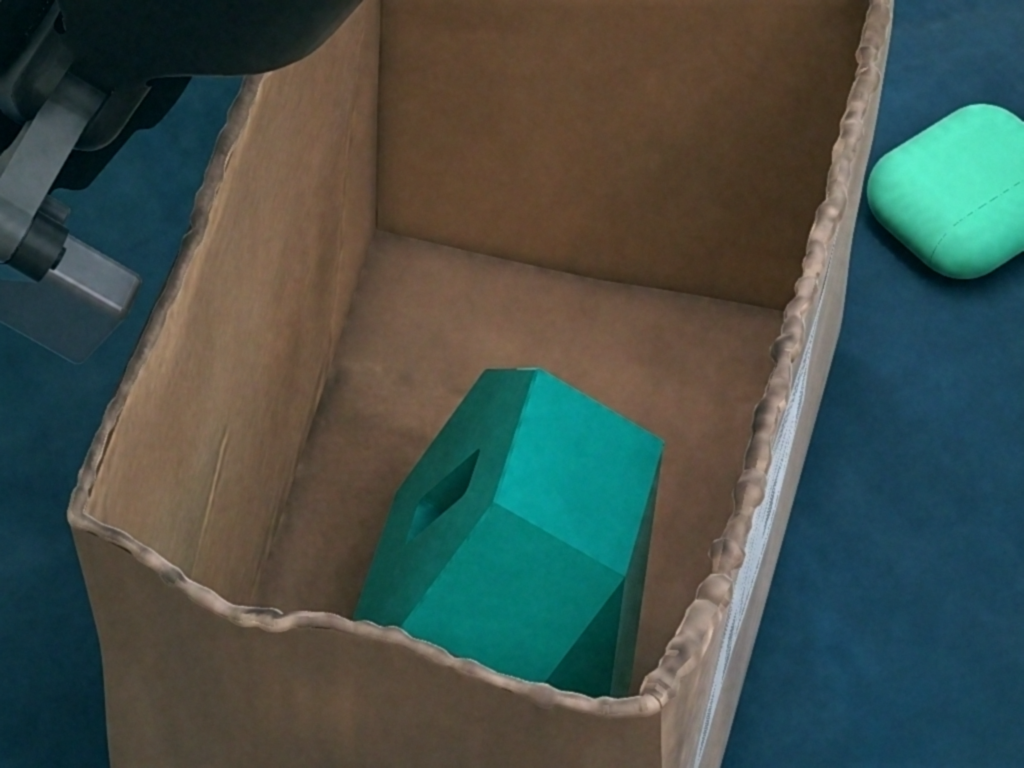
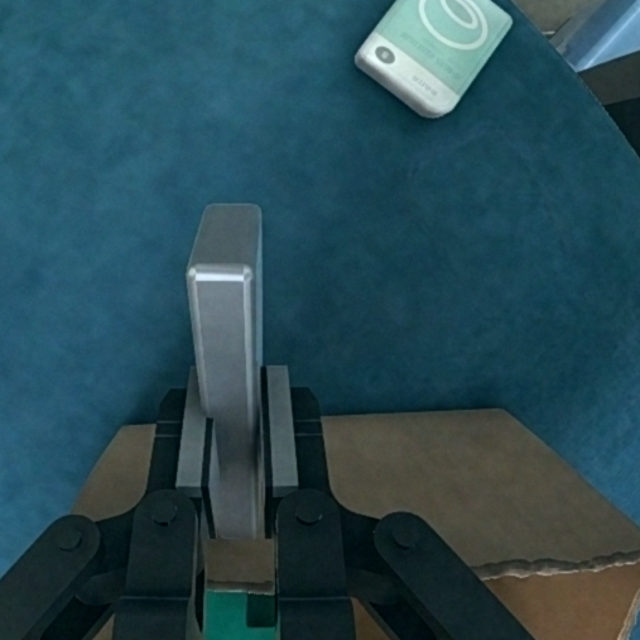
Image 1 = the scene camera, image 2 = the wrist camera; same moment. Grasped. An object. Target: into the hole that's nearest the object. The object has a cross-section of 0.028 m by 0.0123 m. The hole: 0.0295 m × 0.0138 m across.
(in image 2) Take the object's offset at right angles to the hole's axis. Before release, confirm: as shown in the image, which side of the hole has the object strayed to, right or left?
Left

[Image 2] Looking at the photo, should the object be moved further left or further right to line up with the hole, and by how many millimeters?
Further right, 5.2 mm

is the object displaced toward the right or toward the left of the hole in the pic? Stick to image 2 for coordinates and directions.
toward the left

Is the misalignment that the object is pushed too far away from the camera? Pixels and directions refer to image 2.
No

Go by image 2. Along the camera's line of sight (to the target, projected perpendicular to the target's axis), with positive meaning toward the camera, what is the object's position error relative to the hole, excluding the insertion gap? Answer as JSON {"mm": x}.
{"mm": 2.1}

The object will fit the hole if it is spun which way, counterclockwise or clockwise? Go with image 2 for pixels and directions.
counterclockwise

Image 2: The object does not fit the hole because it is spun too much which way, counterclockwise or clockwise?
clockwise

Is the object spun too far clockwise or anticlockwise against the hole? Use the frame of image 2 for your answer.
clockwise
